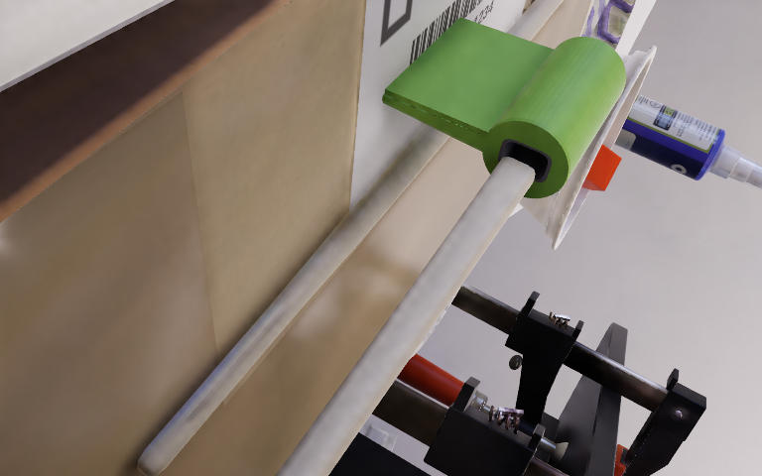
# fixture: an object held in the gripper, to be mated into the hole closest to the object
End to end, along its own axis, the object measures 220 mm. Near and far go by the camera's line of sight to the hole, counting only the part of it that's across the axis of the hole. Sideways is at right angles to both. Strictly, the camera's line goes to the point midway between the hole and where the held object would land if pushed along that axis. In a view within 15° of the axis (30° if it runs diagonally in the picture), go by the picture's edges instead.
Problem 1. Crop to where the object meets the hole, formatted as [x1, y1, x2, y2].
[410, 130, 600, 320]
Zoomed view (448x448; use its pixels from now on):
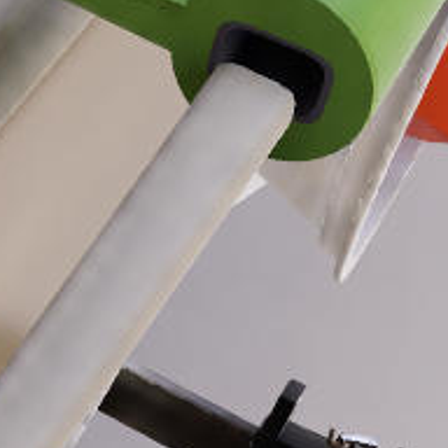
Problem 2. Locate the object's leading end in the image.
(256, 90)
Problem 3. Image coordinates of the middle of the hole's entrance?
(269, 72)
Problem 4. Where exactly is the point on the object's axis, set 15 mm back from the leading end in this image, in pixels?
(139, 259)
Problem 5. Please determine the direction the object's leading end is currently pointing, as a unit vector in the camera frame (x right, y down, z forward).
[0.54, -0.70, 0.46]
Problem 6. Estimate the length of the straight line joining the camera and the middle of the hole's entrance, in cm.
11.5 cm
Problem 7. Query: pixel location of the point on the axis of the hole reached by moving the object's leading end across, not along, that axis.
(257, 88)
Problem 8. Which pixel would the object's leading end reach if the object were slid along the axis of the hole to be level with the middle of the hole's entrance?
(267, 74)
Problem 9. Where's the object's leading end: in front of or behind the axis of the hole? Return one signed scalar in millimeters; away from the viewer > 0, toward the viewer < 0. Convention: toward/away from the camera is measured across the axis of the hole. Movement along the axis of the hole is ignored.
0
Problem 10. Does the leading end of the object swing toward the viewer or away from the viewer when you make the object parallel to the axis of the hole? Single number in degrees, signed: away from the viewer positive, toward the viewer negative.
12
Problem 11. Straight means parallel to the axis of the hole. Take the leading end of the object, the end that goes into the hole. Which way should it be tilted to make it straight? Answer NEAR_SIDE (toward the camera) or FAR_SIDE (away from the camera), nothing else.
FAR_SIDE
